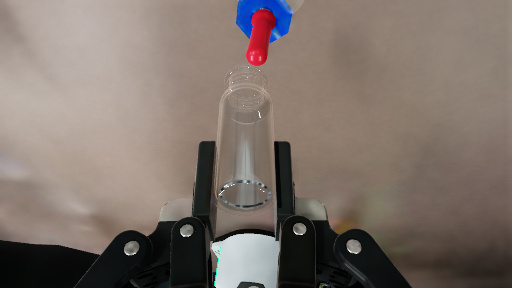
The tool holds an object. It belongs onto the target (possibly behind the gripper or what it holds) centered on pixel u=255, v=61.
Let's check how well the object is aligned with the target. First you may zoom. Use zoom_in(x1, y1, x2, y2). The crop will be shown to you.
zoom_in(180, 30, 290, 140)
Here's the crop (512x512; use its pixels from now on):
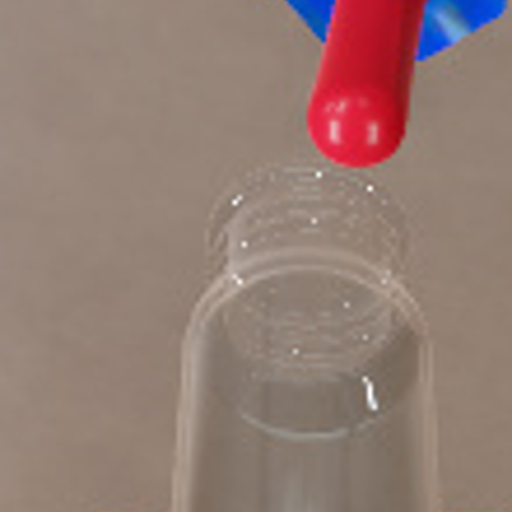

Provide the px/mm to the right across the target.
8.0

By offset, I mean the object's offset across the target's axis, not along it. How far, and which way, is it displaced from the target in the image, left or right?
2.8 mm left

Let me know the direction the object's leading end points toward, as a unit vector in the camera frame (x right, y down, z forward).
[-0.01, -0.78, 0.62]

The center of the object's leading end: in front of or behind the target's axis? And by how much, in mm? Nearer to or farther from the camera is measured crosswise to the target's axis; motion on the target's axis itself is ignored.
In front, 2.6 mm

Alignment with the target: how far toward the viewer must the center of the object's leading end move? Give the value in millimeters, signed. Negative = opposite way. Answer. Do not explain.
-2.6

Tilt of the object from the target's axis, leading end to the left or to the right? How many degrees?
Left, 7.8°

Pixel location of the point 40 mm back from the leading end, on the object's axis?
(306, 503)

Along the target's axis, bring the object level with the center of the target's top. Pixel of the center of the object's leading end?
(333, 122)

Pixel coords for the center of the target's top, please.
(352, 144)

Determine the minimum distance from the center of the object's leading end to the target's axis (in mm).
3.8 mm
